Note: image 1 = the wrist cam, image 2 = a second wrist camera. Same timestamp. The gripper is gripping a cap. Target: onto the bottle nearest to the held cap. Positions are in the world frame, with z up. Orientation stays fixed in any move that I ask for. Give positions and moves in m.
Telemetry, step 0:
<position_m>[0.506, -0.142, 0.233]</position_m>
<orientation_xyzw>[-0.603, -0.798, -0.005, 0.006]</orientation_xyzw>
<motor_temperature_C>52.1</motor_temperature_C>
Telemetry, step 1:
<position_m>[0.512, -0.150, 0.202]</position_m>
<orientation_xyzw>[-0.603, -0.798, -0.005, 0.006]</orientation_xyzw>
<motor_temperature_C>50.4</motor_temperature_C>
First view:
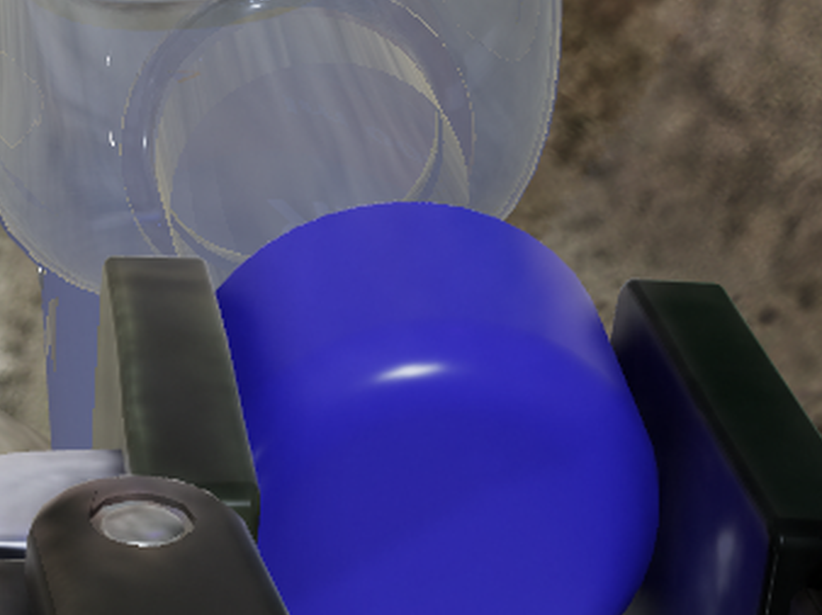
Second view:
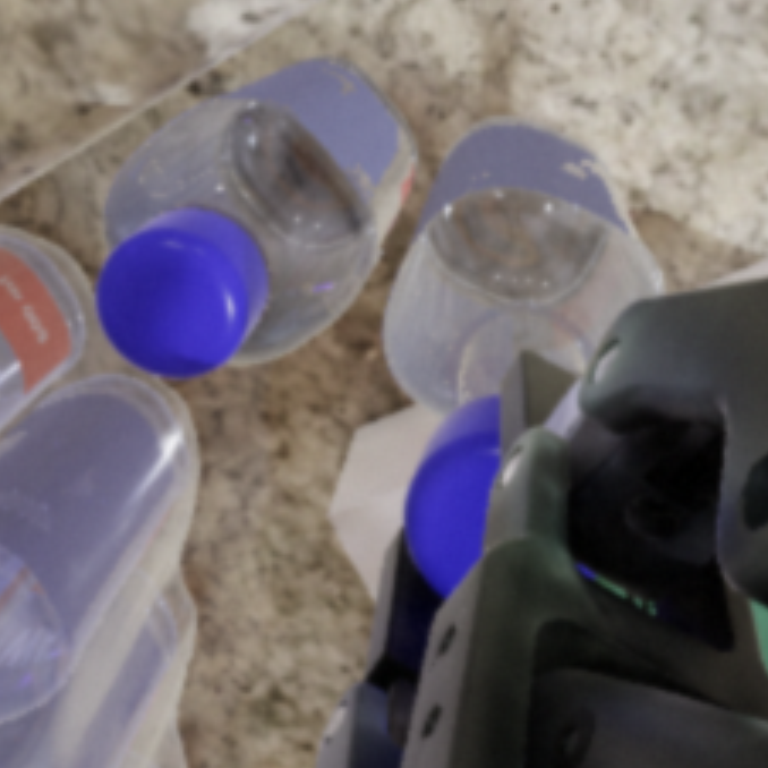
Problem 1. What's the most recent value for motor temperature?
50.4 C

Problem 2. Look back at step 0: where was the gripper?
[0.506, -0.142, 0.233]

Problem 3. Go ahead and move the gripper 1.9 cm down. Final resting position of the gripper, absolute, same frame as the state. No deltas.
[0.512, -0.150, 0.183]
